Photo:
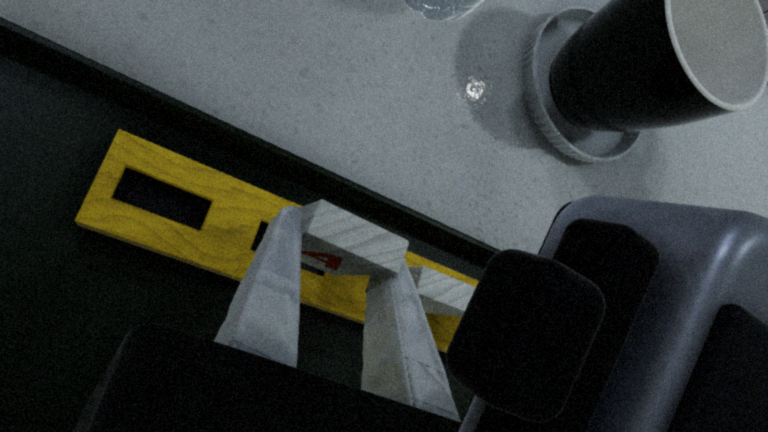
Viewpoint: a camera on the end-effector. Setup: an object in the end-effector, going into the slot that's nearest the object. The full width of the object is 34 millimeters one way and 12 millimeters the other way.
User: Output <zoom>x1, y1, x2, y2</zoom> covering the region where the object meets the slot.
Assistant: <zoom>170, 140, 380, 350</zoom>
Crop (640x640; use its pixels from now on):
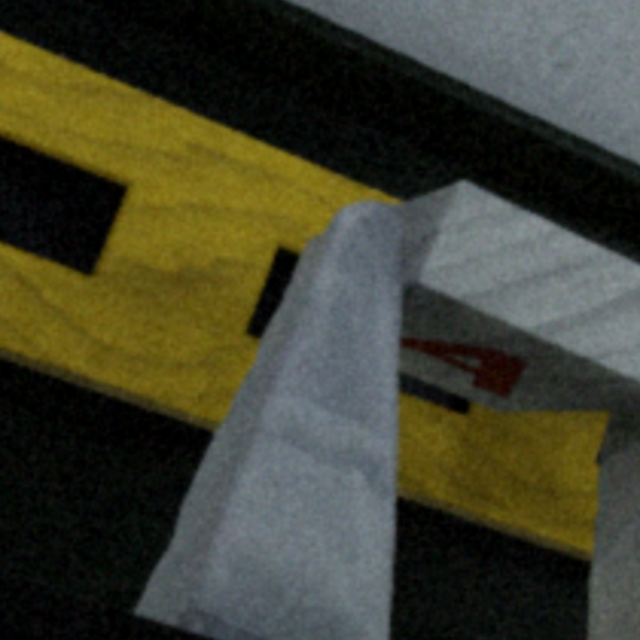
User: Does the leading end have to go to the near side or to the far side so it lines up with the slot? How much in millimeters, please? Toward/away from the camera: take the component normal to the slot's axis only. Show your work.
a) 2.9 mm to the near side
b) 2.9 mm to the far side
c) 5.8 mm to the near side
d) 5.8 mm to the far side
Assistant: Leading end at [407, 326], slot at [376, 332]
Gap along the axis ≈ 22.9 mm
Pushed straight in, it lands at [357, 336]
Its miss has a component of 19.4 px to the near side
Scale that way ≈ 6.61 px/mm
Offset = 19.4 / 6.61 = 2.9 mm
=> b
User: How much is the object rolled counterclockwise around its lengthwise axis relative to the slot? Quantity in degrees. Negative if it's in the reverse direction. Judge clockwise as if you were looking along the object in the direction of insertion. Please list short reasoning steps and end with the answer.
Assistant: Across its leading end, its midline runs from [390, 368] to [423, 285]
Matched to the slot, that would run from [392, 368] to [421, 284]
So it's rolled about 2° clockwise
=> -2
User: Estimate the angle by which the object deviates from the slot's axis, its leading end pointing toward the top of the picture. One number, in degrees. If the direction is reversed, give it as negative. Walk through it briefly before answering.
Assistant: Leading end at [407, 326]
50 mm back along its center line: [559, 301]
If it were straight, that would be at [554, 294]
The difference has a component of 7.3 px toward the bottom of the picture
At about 9.39 px/mm, that's 7.3 / 9.39 = 0.8 mm
Its back end leans asin(0.8 / 50) = 1° that way, so its leading end points toward the top of the picture
=> +1
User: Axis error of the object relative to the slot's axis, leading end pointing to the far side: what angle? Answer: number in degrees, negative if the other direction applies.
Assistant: 0
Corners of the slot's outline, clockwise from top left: [278, 242], [500, 330], [470, 419], [243, 335]
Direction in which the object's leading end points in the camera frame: [-0.46, 0.11, 0.88]
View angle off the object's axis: 19°
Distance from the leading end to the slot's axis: 2.9 mm
